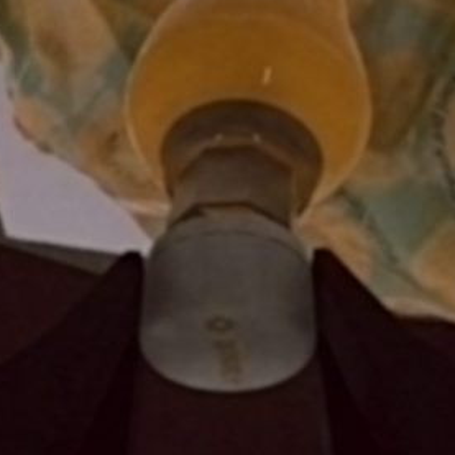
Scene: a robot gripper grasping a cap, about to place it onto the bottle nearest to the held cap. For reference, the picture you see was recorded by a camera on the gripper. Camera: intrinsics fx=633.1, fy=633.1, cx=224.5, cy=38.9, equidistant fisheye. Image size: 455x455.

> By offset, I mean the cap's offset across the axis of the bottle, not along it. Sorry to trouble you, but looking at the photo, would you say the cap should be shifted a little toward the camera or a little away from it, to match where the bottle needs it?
toward

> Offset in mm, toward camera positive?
-1.7 mm

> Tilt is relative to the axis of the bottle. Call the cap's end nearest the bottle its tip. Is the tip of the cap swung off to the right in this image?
No.

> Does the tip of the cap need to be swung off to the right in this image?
Yes.

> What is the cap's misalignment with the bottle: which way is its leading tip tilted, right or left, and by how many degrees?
Left, 5 degrees
